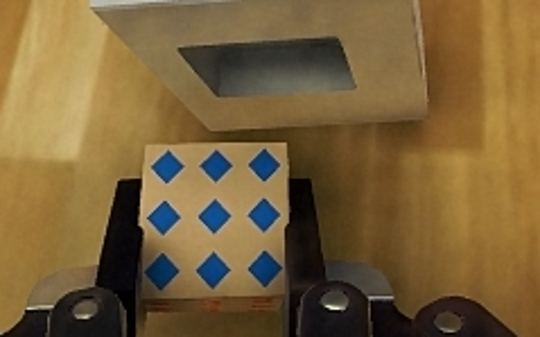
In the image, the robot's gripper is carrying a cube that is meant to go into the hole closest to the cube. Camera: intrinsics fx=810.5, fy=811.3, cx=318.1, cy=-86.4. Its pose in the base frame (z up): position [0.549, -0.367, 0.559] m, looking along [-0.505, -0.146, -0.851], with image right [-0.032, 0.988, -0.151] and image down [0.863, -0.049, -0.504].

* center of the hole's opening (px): [272, 70]
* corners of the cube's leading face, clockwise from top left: [145, 137], [288, 140], [281, 172], [156, 171]
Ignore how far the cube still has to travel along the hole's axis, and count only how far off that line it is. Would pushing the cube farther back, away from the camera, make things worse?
Yes
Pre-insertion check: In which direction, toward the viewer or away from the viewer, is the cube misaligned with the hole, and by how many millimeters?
Away from the viewer, 16 mm
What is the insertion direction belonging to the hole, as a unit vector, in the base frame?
[-1.00, -0.04, 0.00]
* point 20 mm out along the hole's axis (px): [270, 162]
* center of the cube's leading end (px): [218, 156]
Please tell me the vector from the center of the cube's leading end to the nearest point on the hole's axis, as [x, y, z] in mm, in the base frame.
[-0.6, 14.7, 13.1]
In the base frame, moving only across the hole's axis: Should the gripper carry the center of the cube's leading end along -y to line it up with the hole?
no
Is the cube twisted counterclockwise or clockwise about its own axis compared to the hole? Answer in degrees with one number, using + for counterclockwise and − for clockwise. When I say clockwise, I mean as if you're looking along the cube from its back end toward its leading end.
-14
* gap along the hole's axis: 15 mm
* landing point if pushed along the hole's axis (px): [222, 92]
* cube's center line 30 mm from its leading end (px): [210, 303]
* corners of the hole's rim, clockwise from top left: [174, 47], [338, 36], [358, 90], [217, 98]
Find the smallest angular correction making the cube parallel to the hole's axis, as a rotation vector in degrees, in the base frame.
[0, 0, 0]
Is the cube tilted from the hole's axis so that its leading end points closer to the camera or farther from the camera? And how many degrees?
0 degrees
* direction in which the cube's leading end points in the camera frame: [-0.01, -0.86, 0.50]
